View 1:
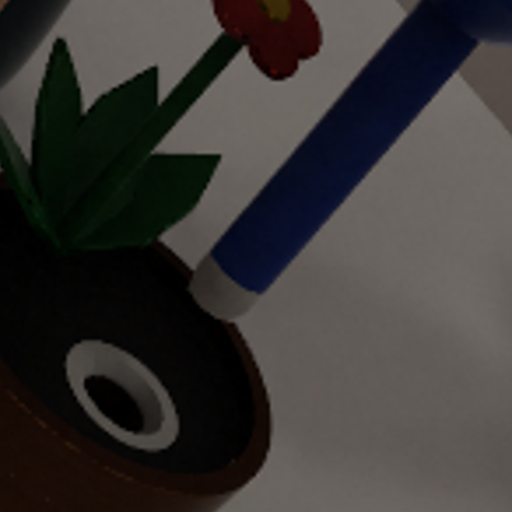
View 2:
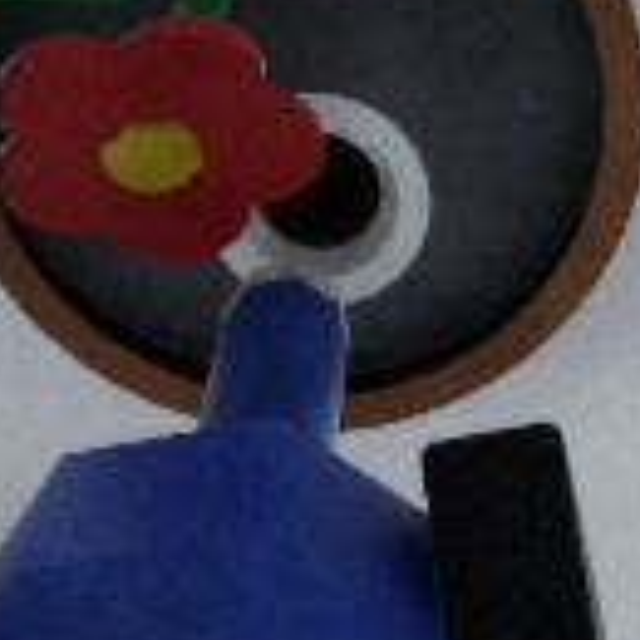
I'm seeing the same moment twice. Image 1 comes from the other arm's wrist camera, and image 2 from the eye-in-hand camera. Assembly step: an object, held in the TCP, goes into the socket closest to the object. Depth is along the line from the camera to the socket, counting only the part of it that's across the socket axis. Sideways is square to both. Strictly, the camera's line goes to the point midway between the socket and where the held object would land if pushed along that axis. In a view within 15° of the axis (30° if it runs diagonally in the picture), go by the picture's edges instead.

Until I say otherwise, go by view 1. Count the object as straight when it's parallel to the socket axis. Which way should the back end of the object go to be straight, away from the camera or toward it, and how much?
Toward the camera, 6 degrees.
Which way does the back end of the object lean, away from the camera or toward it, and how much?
Away from the camera, 6 degrees.
